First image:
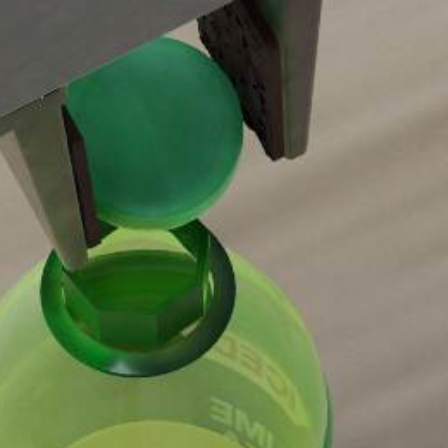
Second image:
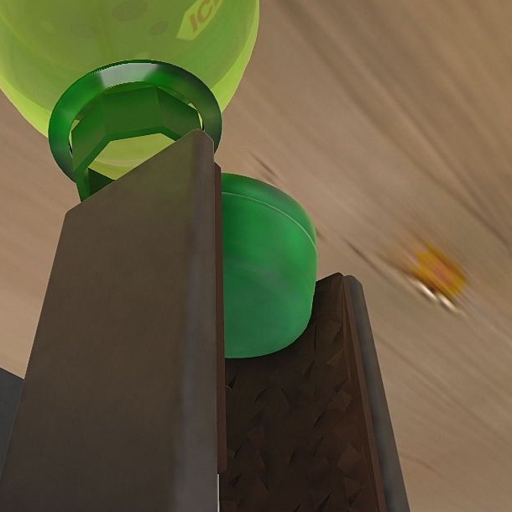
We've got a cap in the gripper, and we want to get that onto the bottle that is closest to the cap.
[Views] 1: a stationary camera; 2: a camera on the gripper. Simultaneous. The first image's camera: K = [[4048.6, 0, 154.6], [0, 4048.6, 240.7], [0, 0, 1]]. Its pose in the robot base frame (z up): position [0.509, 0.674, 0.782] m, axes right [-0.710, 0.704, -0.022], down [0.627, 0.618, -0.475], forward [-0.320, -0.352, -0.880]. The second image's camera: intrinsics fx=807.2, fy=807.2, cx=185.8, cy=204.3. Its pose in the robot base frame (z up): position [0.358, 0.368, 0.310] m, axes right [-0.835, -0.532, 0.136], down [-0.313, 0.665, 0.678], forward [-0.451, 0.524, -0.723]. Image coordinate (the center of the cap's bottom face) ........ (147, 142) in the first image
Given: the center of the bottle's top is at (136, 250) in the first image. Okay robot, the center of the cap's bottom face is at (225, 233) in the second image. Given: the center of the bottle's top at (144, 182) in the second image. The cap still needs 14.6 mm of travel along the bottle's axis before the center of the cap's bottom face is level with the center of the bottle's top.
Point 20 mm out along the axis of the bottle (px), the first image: (132, 190)
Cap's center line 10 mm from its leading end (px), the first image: (149, 130)
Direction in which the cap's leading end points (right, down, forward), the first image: [-0.03, 0.16, 0.99]
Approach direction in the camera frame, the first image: [0.02, 0.48, 0.88]
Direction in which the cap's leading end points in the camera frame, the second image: [0.17, -0.76, 0.63]
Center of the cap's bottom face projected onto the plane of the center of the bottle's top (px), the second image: (211, 174)
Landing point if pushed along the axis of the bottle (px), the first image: (149, 187)
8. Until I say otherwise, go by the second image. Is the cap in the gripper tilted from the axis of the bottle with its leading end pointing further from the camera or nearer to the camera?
Nearer
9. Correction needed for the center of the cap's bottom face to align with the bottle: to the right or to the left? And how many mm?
Left, 11.8 mm
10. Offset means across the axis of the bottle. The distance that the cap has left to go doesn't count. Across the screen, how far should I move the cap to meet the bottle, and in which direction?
11.8 mm to the left
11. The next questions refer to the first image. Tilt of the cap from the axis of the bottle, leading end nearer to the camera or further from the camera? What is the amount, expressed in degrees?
Further, 19°
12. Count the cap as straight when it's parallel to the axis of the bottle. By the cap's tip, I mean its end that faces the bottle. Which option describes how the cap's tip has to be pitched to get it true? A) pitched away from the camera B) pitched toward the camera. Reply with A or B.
B
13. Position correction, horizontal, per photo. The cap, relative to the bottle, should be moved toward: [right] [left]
Left
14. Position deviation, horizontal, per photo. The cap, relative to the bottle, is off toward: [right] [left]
Right
